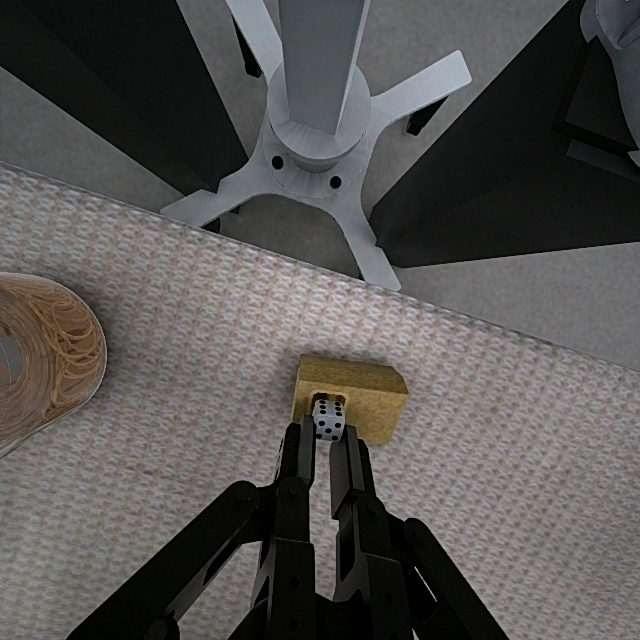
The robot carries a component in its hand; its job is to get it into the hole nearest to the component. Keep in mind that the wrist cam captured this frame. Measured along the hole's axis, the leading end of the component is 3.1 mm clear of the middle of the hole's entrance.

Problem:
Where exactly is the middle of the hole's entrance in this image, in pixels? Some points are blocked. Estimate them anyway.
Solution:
(327,405)
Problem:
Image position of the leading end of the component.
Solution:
(327,410)
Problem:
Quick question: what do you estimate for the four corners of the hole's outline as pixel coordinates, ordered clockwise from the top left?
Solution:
(313,391), (346,395), (340,419), (308,415)
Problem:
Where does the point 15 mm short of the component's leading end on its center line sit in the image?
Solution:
(328,430)
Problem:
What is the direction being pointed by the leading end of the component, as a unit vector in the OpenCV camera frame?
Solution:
[-0.02, -0.38, 0.93]
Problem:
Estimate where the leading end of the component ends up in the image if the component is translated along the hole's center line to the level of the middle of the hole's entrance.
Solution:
(326,406)
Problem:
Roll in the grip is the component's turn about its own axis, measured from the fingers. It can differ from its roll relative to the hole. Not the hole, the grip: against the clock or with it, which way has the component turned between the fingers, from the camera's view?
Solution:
against
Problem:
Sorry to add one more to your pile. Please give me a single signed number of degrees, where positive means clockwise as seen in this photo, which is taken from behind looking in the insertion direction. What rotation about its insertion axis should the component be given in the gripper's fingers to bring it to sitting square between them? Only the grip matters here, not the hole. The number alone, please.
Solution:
9
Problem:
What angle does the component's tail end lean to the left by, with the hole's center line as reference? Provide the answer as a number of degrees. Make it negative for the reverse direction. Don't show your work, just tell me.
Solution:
-1
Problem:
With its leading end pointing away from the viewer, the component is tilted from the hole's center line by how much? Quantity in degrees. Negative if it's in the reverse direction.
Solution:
+8
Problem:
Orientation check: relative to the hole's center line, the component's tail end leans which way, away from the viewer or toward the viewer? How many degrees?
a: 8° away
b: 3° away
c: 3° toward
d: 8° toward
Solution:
d
